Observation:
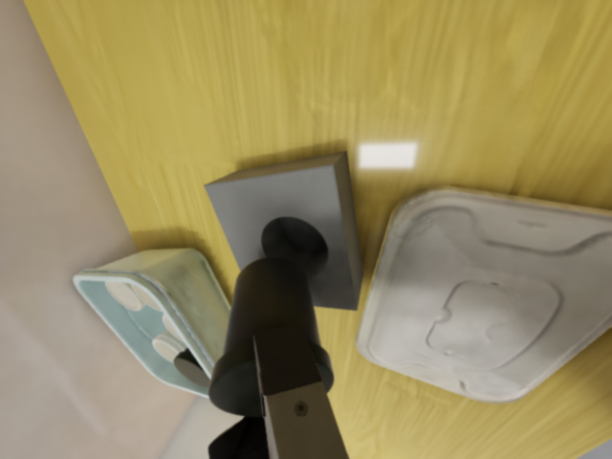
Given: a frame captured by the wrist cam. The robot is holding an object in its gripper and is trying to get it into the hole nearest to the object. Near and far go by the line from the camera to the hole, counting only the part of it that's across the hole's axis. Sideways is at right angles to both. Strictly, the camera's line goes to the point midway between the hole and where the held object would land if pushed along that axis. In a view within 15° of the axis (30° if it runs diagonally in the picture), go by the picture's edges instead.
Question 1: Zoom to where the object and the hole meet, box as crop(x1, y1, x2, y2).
crop(210, 160, 400, 350)
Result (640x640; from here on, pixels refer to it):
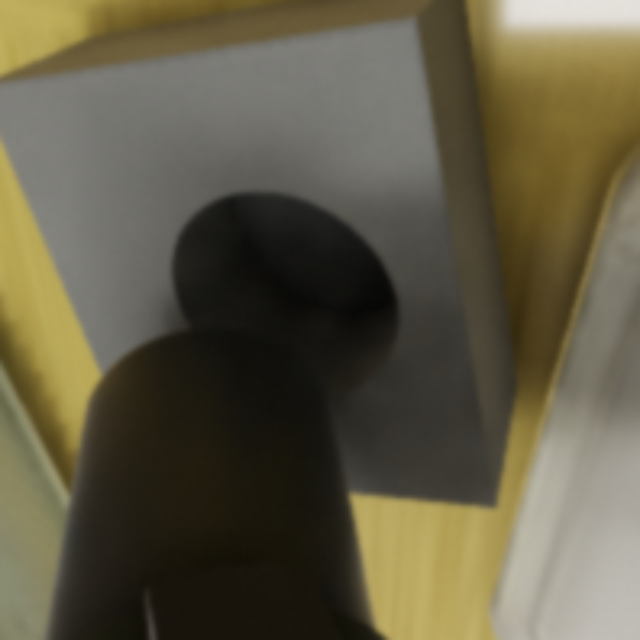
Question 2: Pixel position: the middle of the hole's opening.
(280, 301)
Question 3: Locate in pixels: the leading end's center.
(211, 416)
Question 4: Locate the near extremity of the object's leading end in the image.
(258, 329)
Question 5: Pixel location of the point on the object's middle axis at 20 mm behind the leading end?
(212, 485)
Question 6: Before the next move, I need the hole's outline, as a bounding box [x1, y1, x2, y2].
[172, 192, 399, 396]
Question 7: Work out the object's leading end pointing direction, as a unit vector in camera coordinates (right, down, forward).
[-0.13, -0.53, 0.84]
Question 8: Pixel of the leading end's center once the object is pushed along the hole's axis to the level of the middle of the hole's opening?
(245, 365)
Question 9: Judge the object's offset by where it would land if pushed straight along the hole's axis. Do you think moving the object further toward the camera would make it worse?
No
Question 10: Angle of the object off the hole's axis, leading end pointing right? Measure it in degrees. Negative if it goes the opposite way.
-24
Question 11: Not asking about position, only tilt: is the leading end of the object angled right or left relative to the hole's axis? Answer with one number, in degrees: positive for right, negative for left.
-24
